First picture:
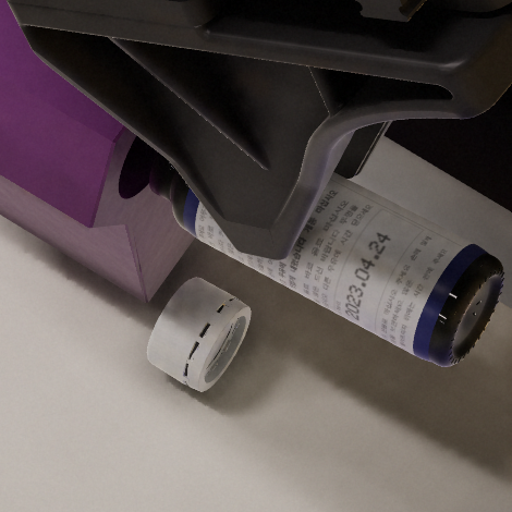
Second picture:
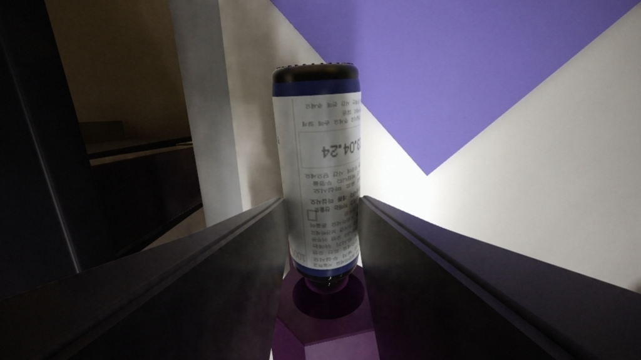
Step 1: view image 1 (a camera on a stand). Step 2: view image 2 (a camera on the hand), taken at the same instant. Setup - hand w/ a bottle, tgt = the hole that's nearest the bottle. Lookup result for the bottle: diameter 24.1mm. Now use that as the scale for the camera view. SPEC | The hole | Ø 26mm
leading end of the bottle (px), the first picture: [172, 157]
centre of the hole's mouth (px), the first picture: [155, 142]
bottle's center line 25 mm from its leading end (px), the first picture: [276, 211]
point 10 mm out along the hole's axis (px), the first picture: [197, 166]
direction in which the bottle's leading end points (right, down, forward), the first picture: [-0.81, -0.43, 0.40]
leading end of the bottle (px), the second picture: [326, 276]
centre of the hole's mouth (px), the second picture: [328, 290]
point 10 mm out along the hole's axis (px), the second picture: [326, 266]
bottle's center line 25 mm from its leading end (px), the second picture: [323, 217]
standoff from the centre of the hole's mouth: 4.0 mm
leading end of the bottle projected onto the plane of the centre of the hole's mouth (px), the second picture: [327, 286]
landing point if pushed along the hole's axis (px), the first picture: [156, 147]

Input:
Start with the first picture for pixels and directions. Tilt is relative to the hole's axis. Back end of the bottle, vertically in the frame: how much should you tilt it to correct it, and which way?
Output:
3°, down

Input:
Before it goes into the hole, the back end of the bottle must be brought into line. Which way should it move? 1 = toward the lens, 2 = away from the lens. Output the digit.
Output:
2

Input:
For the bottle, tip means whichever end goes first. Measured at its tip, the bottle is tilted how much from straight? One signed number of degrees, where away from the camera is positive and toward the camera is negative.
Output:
+6°

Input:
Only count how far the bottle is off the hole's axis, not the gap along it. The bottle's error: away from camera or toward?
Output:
Away from the camera.

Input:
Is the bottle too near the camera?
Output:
No
